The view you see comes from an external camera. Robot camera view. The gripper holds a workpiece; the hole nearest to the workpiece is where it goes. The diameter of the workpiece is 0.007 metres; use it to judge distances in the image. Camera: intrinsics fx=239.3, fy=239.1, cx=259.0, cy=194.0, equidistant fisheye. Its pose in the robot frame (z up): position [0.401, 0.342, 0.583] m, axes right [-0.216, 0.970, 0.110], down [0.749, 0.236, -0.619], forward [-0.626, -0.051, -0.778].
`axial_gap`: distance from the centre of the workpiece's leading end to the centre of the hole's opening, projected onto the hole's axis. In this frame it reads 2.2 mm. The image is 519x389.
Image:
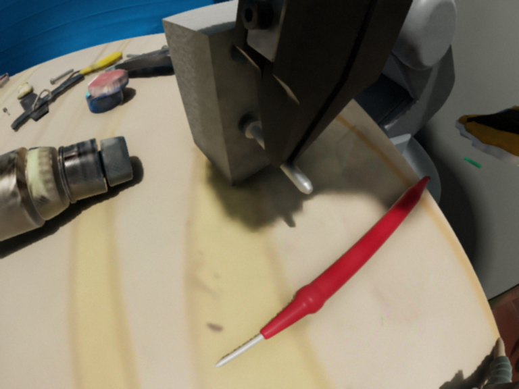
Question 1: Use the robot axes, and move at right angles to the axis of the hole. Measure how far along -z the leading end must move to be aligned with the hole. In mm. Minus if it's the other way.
0.5

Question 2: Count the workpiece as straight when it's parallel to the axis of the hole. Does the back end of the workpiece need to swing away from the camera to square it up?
Yes

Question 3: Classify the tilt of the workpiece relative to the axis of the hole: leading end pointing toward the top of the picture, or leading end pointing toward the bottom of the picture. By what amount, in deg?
up, 5°

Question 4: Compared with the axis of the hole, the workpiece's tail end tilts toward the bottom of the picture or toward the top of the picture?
down

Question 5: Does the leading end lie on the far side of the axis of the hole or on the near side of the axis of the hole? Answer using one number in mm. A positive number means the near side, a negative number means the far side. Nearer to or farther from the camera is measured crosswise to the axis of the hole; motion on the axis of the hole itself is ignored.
0.7

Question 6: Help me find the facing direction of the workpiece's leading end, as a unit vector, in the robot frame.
[-0.72, -0.70, 0.01]

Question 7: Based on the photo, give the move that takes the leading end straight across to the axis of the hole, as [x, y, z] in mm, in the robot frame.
[-0.4, 0.3, -0.5]

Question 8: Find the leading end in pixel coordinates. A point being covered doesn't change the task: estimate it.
x=250, y=125

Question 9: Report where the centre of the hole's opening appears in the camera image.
x=247, y=123

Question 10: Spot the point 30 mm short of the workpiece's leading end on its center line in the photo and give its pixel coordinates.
x=305, y=186

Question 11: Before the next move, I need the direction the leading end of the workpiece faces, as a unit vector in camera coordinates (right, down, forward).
[-0.52, -0.71, 0.48]

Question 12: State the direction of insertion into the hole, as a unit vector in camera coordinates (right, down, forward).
[-0.61, -0.66, 0.44]

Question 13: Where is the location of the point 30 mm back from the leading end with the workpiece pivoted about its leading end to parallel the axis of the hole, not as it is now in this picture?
x=314, y=181

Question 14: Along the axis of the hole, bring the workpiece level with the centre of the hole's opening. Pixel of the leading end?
x=246, y=122

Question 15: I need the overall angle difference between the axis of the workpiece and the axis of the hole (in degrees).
7°
